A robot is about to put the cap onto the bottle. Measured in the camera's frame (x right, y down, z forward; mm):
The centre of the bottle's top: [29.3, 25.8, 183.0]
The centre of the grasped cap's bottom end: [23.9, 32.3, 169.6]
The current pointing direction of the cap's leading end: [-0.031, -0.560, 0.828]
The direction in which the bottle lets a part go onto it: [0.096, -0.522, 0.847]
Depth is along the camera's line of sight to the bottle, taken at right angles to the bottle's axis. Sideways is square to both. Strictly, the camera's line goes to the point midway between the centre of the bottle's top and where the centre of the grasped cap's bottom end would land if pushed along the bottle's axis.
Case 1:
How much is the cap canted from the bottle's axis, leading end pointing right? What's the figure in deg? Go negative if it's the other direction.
-6.9

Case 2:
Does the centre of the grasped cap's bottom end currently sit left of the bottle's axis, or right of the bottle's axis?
left

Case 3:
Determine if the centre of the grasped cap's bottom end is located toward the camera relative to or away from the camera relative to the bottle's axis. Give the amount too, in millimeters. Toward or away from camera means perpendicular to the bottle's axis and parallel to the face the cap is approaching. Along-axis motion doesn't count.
toward, 2 mm

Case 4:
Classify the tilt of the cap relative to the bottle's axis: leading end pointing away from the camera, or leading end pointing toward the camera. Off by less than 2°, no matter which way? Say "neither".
toward
